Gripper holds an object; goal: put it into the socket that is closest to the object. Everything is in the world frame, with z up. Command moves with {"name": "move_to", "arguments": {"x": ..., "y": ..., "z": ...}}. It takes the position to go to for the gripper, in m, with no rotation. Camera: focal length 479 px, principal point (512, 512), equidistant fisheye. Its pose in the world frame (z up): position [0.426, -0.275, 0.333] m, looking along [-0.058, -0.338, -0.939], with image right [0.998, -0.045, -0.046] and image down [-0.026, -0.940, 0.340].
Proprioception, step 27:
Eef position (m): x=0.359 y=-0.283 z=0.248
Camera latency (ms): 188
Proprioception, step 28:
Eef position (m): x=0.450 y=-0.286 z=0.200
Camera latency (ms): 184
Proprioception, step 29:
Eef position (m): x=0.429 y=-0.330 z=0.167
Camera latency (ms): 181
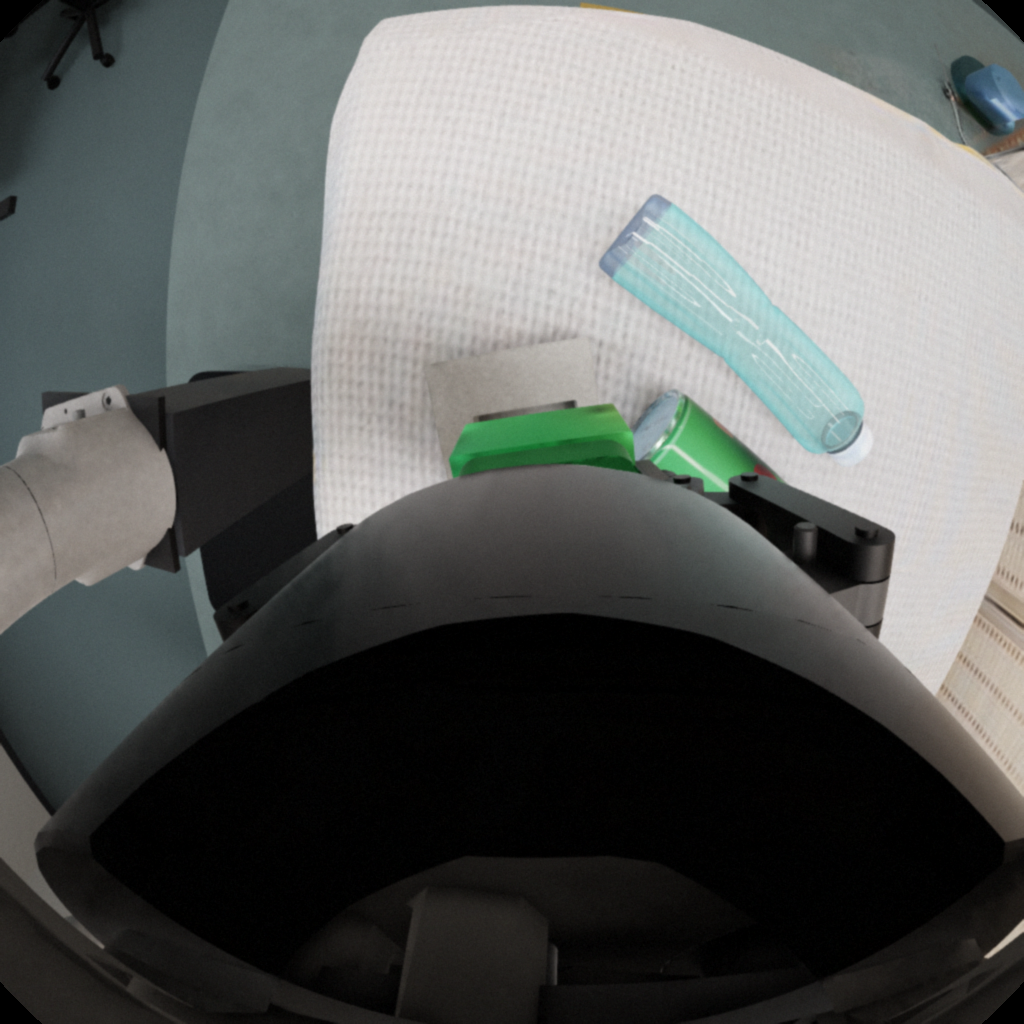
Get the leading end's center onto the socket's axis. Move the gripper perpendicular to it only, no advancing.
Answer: {"name": "move_to", "arguments": {"x": 0.421, "y": -0.340, "z": 0.167}}
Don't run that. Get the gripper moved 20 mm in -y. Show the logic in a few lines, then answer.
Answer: Now at x=0.429 y=-0.330 z=0.167
Move by x=0.000 y=-0.020 z=0.000
x: 0.429 + 0.000 = 0.429
y: -0.330 - 0.020 = -0.350
z: 0.167 + 0.000 = 0.167
=> {"name": "move_to", "arguments": {"x": 0.429, "y": -0.350, "z": 0.167}}
